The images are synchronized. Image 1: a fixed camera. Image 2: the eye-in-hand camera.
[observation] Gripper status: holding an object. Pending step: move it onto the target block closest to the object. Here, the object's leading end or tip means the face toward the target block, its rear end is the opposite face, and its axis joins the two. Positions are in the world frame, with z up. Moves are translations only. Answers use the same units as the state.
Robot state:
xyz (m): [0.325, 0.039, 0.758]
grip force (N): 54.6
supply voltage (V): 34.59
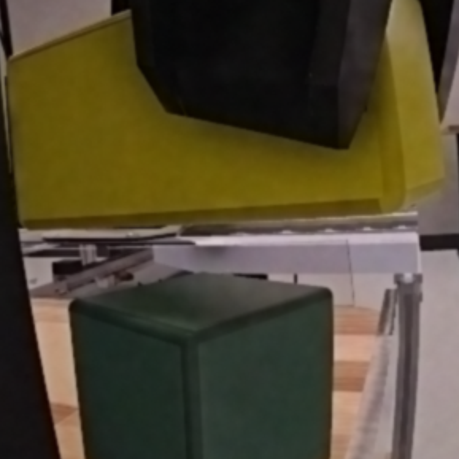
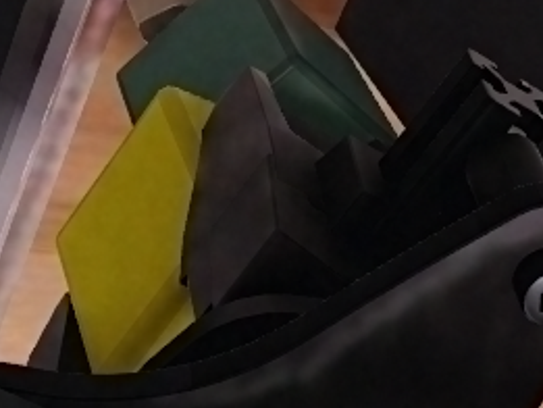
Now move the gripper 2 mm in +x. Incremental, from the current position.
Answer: [0.002, 0.000, 0.000]

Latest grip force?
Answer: 54.6 N
